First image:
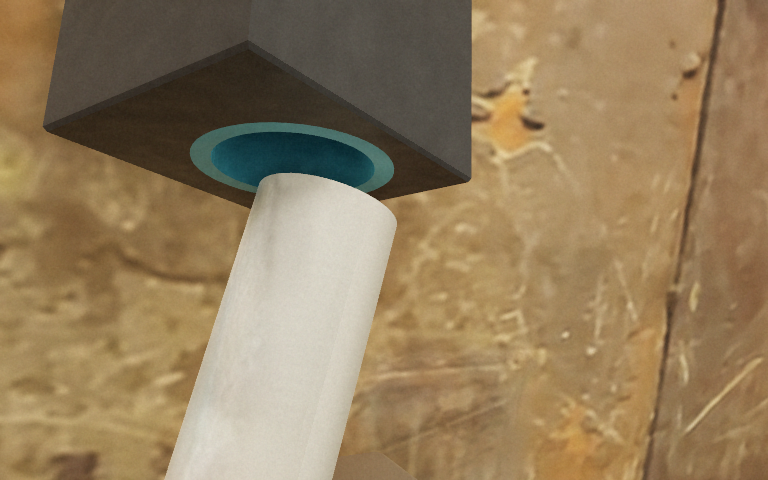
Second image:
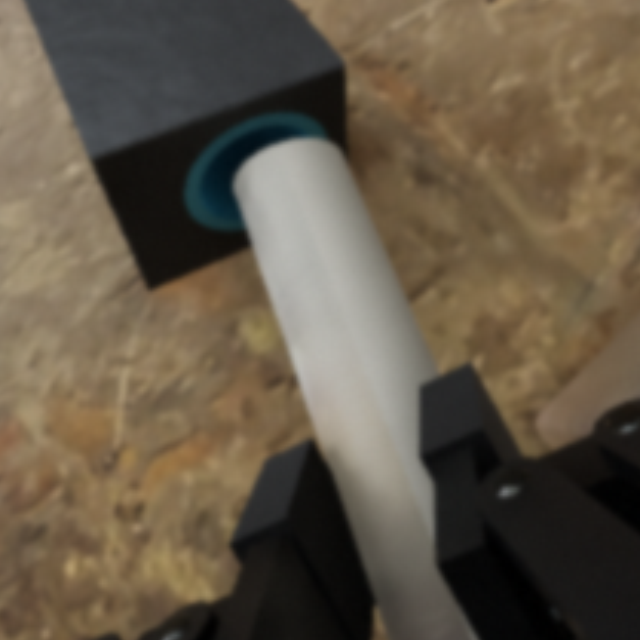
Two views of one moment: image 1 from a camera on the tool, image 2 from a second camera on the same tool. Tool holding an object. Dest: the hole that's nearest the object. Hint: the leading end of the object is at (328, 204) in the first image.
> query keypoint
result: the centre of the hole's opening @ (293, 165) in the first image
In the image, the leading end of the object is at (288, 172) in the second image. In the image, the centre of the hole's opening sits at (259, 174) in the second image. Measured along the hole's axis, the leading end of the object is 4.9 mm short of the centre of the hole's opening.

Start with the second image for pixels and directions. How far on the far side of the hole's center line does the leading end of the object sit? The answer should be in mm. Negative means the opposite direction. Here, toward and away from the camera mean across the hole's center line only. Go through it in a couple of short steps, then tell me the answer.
The second image: leading end at (288, 172), hole at (259, 174)
The first image: leading end at (328, 204), hole at (293, 165)
Let g be the gap along the axis, d the offset away from the second image's camera, and s the offset to the right in the second image
s ≈ 4.1 mm
In the second image it looks 2.2 mm out along the axis: 0.76 g + 0.64 d - 0.02 s = 2.2
In the first image it looks 4.8 mm across the axis (right is positive): -0.49 d + 0.87 s = 4.8
Solving: g = 5.1 mm, d = -2.5 mm
Final answer: -2.5
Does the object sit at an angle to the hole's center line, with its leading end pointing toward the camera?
yes
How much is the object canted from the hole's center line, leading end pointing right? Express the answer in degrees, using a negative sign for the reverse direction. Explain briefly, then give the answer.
Leading end at (288, 172)
50 mm back along its center line: (410, 488)
If it were straight, that would be at (470, 446)
The difference has a component of 73.7 px left
At about 8.25 px/mm, that's 73.7 / 8.25 = 8.9 mm
Its rear end leans asin(8.9 / 50) = 10° that way, so its leading end points right
Final answer: +10
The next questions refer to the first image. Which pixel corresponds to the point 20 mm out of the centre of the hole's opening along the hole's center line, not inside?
(282, 319)
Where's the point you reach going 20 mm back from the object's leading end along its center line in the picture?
(284, 356)
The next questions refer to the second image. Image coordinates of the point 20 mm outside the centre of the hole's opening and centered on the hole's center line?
(313, 261)
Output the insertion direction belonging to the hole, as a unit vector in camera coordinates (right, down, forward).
[-0.47, -0.66, 0.58]
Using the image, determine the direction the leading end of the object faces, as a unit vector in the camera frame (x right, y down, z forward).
[-0.34, -0.80, 0.49]
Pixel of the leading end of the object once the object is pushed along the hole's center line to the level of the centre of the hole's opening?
(275, 153)
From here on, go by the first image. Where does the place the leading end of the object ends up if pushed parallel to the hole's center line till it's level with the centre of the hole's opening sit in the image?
(330, 168)
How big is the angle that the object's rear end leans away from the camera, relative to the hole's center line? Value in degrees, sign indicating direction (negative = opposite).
0
